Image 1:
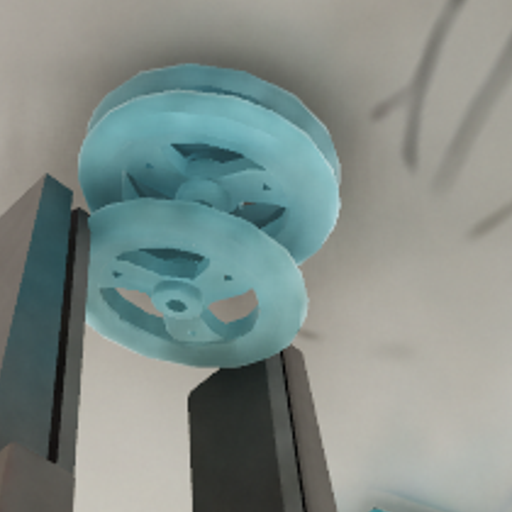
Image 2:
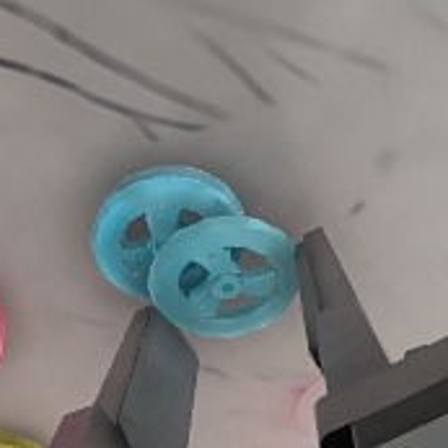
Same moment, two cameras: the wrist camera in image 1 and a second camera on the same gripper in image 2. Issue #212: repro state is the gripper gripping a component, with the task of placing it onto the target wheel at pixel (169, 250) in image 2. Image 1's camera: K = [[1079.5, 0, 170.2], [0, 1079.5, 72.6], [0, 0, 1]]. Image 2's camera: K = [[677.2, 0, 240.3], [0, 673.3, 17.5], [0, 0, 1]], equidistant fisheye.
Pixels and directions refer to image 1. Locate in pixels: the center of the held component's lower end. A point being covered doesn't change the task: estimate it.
(184, 271)

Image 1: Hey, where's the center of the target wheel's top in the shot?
(202, 207)

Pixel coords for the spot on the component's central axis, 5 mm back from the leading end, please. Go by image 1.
(176, 305)

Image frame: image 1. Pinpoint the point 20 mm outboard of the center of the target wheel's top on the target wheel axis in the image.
(166, 360)

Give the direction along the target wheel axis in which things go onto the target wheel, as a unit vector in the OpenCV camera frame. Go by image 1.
[0.20, -0.69, 0.69]

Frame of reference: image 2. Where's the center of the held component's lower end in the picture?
(224, 272)

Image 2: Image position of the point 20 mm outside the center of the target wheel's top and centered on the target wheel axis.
(176, 320)

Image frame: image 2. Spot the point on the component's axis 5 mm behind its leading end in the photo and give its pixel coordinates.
(227, 288)

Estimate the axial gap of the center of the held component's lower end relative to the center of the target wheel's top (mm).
0.7

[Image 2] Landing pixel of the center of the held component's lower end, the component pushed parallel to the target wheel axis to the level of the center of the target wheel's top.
(224, 269)

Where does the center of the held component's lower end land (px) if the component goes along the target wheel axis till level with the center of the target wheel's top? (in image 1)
(185, 267)

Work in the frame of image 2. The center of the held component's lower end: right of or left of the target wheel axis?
right

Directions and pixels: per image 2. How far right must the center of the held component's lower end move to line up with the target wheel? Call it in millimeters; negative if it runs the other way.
-10.2

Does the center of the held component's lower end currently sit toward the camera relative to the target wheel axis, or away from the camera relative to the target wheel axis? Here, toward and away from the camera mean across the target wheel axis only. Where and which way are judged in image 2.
away

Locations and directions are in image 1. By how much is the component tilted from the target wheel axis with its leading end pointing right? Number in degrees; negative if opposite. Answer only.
0
